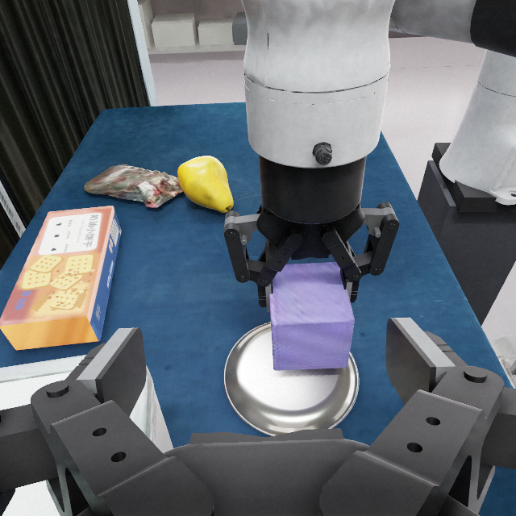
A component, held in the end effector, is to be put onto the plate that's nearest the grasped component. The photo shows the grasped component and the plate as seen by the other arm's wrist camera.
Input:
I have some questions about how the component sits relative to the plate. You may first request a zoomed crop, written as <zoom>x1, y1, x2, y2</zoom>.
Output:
<zoom>210, 260, 420, 470</zoom>
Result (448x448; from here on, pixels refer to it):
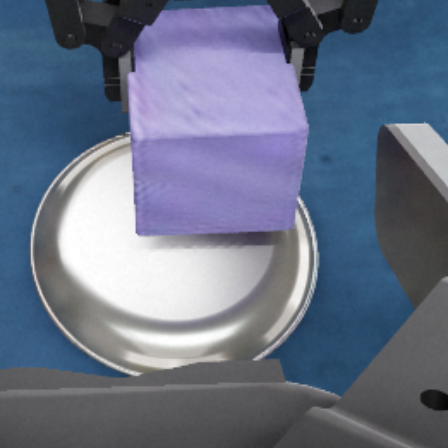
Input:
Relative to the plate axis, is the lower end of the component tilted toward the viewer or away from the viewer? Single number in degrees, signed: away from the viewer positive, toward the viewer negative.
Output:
0
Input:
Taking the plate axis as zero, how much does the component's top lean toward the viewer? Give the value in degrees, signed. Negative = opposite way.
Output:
0
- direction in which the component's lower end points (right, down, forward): [0.05, 0.74, 0.67]
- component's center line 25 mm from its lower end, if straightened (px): (208, 134)
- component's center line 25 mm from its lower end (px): (208, 134)
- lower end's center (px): (206, 168)
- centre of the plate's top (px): (172, 225)
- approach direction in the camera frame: [0.03, 0.74, 0.68]
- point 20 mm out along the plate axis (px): (173, 201)
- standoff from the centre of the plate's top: 25 mm
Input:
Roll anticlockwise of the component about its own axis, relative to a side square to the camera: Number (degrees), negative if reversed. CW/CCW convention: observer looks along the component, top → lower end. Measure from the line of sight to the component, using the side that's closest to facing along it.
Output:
+8
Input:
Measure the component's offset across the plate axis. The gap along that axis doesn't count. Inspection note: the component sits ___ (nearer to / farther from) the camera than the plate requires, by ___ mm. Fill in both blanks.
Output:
Farther from, 17 mm
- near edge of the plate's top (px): (165, 334)
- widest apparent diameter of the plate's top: 229 px
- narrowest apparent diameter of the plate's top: 197 px
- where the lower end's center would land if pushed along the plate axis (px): (204, 198)
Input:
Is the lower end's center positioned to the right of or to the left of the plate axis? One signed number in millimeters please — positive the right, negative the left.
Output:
+14
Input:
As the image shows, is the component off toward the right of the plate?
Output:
Yes
